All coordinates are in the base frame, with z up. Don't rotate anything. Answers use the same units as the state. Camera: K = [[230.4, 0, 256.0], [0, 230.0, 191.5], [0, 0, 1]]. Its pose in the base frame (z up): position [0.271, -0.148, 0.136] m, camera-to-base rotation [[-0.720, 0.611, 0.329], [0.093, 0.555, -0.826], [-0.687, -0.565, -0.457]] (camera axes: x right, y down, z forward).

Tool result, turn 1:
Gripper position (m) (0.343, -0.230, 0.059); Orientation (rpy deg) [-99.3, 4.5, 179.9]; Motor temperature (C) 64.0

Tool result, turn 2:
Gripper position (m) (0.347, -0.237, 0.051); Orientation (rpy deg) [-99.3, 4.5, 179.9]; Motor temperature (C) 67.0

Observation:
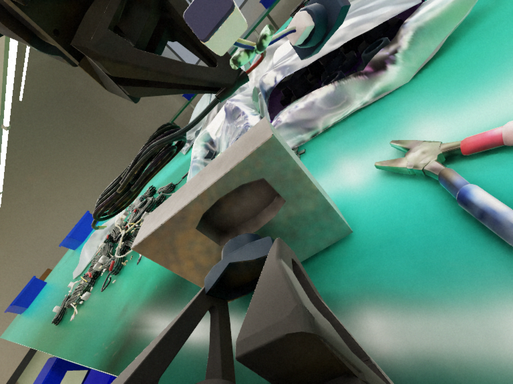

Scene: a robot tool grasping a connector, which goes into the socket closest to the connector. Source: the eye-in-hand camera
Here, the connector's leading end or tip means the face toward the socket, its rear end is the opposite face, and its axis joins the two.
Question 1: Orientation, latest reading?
[-99.3, 4.5, 179.9]
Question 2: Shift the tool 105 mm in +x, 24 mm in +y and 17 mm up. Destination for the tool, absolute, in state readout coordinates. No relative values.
(0.452, -0.213, 0.068)
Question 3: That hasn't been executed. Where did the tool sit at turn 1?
(0.343, -0.230, 0.059)
